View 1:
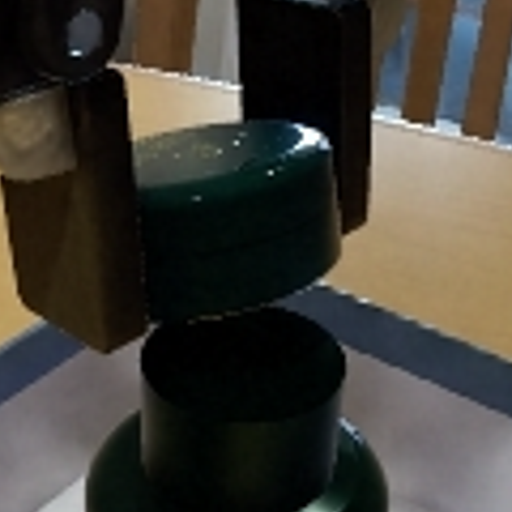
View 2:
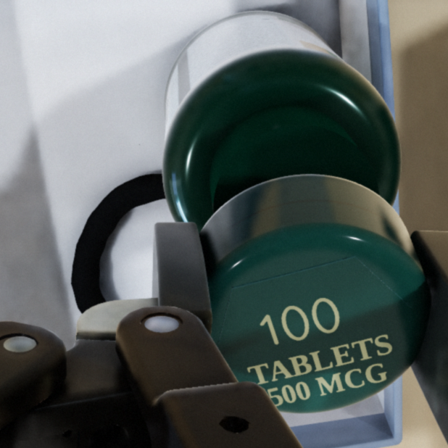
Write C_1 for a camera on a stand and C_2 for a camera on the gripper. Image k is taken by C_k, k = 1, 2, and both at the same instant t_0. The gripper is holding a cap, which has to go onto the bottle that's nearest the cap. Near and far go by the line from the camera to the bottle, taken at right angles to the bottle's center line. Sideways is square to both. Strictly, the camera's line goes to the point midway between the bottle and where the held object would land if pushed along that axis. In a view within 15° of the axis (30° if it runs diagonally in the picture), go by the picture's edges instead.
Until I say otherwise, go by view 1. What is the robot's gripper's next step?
Swing the cap's back end 11° right and 10° towards the camera, pivoting on its leading end. Move the cap 5.5 mm right and 5.6 mm towards the camera. Then slide it straight on.
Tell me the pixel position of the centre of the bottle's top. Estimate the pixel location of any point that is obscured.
(243, 357)
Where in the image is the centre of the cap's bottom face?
(210, 269)
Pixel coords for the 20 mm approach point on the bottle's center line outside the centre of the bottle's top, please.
(249, 240)
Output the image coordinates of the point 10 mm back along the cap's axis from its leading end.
(198, 205)
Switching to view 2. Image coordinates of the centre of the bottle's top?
(296, 207)
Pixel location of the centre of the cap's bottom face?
(299, 268)
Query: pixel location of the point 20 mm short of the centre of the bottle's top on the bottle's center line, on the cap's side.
(310, 241)
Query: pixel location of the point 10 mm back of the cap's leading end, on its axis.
(305, 302)
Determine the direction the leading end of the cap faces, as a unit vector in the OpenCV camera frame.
[0.00, -0.60, 0.80]
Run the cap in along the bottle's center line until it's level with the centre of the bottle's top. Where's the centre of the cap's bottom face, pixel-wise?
(291, 246)
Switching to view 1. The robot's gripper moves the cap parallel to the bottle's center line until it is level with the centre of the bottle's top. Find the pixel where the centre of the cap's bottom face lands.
(208, 335)
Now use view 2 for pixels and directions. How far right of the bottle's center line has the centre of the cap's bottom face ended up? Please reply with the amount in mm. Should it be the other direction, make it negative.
-3.3
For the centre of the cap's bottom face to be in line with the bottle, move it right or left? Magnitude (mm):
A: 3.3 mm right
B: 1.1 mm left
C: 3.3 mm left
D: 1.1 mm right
A
